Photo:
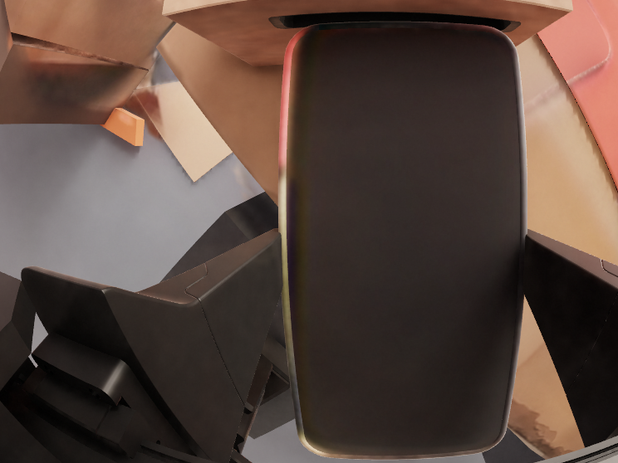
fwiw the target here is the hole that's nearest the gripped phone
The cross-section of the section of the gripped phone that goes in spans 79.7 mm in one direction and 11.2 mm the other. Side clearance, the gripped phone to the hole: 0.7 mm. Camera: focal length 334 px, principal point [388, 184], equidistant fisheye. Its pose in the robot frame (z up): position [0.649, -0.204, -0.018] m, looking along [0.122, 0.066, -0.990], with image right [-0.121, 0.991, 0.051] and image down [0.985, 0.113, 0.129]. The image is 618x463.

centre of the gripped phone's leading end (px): [401, 26]
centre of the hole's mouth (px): [396, 18]
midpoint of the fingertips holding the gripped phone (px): [398, 245]
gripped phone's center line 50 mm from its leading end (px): [404, 169]
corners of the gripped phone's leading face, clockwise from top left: [303, 22], [499, 24], [490, 37], [309, 36]
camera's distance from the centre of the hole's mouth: 12.1 cm
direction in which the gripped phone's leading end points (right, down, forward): [-0.01, -1.00, 0.03]
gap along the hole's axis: 3 mm
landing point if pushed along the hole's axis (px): [401, 19]

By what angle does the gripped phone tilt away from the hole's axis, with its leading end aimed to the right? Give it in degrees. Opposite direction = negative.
-1

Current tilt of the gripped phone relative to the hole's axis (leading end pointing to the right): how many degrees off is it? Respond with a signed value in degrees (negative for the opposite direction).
-1

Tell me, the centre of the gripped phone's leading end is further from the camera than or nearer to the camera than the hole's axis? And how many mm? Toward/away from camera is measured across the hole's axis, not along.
0 mm

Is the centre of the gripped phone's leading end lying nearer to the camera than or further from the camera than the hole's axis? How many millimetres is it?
0 mm

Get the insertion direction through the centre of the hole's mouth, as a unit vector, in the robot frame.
[-0.99, -0.12, 0.00]

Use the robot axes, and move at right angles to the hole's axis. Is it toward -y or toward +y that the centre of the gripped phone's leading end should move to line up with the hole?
-y

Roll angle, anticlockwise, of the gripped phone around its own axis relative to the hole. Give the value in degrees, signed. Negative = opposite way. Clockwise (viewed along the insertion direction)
2

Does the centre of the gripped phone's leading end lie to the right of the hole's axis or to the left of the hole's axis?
right

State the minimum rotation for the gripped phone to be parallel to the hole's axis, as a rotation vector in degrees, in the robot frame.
[-1, 9, 0]

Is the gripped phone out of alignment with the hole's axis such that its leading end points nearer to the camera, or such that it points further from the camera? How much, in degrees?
further, 9 degrees

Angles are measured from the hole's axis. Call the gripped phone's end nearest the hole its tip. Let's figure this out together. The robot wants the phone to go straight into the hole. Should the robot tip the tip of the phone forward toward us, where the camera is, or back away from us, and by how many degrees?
Forward toward us, 9 degrees.
